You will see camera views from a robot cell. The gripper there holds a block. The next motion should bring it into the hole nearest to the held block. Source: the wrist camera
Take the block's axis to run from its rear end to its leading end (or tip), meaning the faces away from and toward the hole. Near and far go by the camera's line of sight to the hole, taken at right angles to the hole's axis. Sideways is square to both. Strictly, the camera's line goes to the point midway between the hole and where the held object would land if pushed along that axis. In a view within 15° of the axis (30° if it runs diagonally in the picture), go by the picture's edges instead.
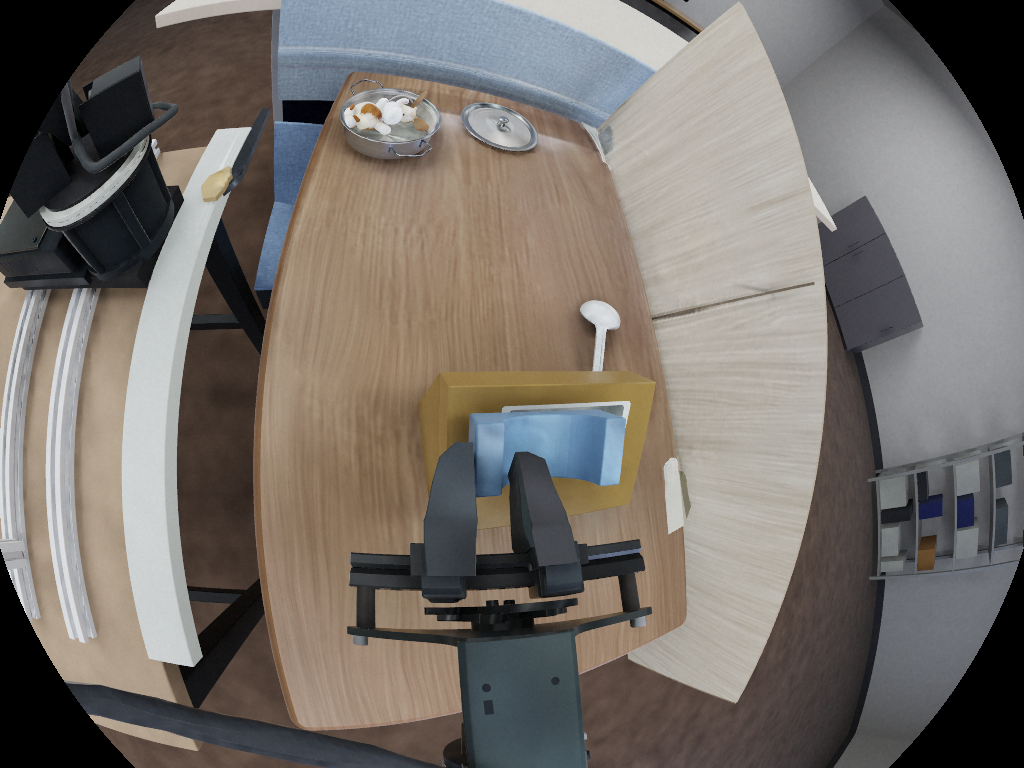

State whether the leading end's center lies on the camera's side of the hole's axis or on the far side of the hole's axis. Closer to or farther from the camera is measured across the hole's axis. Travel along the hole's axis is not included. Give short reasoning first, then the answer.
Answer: Leading end at (534, 441), hole at (566, 438)
Gap along the axis ≈ 12.5 mm
Pushed straight in, it lands at (525, 431)
Its miss has a component of 34.3 px towards the camera
Scale that way ≈ 1.61 px/mm
Offset = 34.3 / 1.61 = 21.3 mm
=> camera's side

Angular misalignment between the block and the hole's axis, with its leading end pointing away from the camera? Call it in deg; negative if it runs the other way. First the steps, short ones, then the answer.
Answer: Leading end at (534, 441)
30 mm back along its center line: (555, 459)
If it were straight, that would be at (562, 472)
The difference has a component of 13.3 px towards the camera
At about 1.94 px/mm, that's 13.3 / 1.94 = 6.9 mm
Its rear end leans asin(6.9 / 30) = 13° that way, so its leading end points away from the camera
=> 13

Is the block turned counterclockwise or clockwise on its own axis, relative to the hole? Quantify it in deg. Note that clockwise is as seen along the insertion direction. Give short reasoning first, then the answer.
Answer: Across its leading end, its midline runs from (534, 471) to (535, 411)
Matched to the hole, that would run from (533, 471) to (535, 411)
So it's rolled about 1° counterclockwise
=> 1° counterclockwise
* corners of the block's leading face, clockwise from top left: (466, 413), (597, 408), (594, 466), (467, 475)
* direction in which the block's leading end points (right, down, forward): [-0.21, -0.09, 0.97]
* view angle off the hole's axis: 37°
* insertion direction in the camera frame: [-0.32, -0.28, 0.90]
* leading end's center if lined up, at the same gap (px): (577, 448)
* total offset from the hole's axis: 24.7 mm
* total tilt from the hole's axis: 14°
